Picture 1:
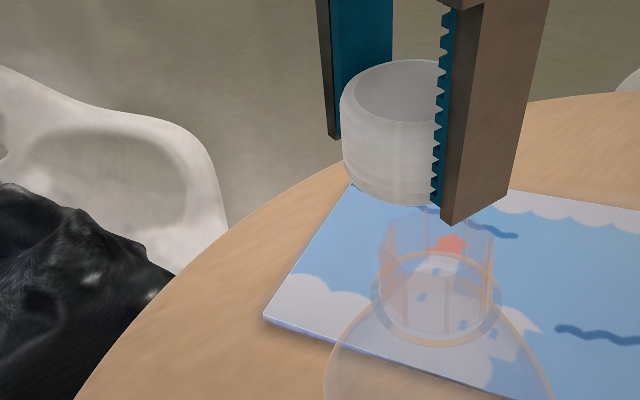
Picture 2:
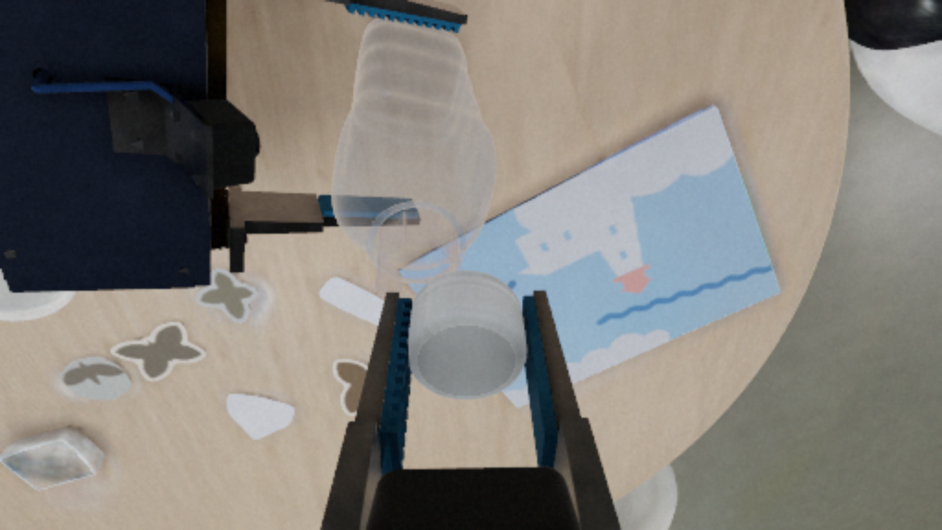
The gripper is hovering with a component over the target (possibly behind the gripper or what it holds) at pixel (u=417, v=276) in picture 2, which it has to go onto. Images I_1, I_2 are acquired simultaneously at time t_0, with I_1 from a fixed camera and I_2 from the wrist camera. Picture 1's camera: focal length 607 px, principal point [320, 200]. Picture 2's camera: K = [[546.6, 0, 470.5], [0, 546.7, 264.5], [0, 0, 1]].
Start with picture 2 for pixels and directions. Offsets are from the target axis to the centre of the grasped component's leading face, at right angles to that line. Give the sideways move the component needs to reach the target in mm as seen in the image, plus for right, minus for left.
-14 mm

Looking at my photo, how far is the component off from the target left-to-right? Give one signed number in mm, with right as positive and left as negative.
+14 mm

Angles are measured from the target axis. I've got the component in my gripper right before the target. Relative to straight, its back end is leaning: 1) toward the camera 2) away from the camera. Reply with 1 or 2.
1

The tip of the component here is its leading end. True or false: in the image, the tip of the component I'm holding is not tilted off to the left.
True

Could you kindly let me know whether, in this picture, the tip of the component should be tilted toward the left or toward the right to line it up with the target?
The tip should be tilted toward the left.

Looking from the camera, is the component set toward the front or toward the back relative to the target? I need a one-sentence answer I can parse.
It is set toward the back.

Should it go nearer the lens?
Yes

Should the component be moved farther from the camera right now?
No
